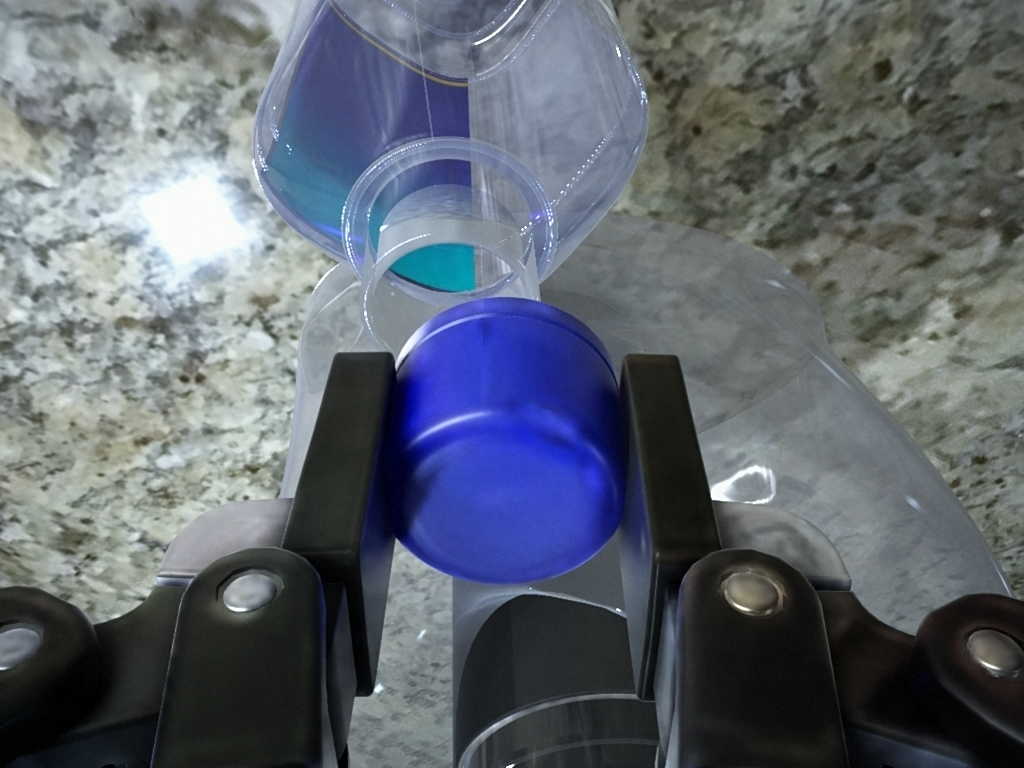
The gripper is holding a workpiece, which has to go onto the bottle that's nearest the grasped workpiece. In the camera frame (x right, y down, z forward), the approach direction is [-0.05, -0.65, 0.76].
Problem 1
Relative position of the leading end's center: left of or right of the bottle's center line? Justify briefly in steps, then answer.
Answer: Leading end at (504, 392), bottle at (450, 310)
Gap along the axis ≈ 9.5 mm
Pushed straight on, it lands at (502, 349)
Its miss has a component of 50.2 px right
Scale that way ≈ 7.07 px/mm
Offset = 50.2 / 7.07 = 7.1 mm
Final answer: right
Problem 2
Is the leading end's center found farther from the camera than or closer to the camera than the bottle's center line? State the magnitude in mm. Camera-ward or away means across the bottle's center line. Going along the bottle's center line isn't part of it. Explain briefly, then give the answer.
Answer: Leading end at (504, 392), bottle at (450, 310)
Gap along the axis ≈ 9.5 mm
Pushed straight on, it lands at (502, 349)
Its miss has a component of 40.9 px farther from the camera
Scale that way ≈ 5.65 px/mm
Offset = 40.9 / 5.65 = 7.2 mm
Final answer: 7.2 mm farther
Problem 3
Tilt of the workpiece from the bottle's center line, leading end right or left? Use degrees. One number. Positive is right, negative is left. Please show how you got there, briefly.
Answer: Leading end at (504, 392)
20 mm back along its center line: (503, 491)
If it were straight, that would be at (512, 499)
The difference has a component of 8.4 px left
At about 8.29 px/mm, that's 8.4 / 8.29 = 1.0 mm
Its back end leans asin(1.0 / 20) = 3° that way, so its leading end points right
Final answer: 3
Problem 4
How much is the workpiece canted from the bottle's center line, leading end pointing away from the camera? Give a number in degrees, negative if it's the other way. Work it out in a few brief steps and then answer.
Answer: Leading end at (504, 392)
20 mm back along its center line: (503, 491)
If it were straight, that would be at (512, 499)
The difference has a component of 8.3 px closer to the camera
At about 5.72 px/mm, that's 8.3 / 5.72 = 1.5 mm
Its back end leans asin(1.5 / 20) = 4° that way, so its leading end points farther from the camera
Final answer: 4
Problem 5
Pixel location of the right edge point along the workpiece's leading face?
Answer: (617, 391)
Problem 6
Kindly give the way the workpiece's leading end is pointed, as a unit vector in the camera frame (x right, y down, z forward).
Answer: [0.00, -0.59, 0.81]
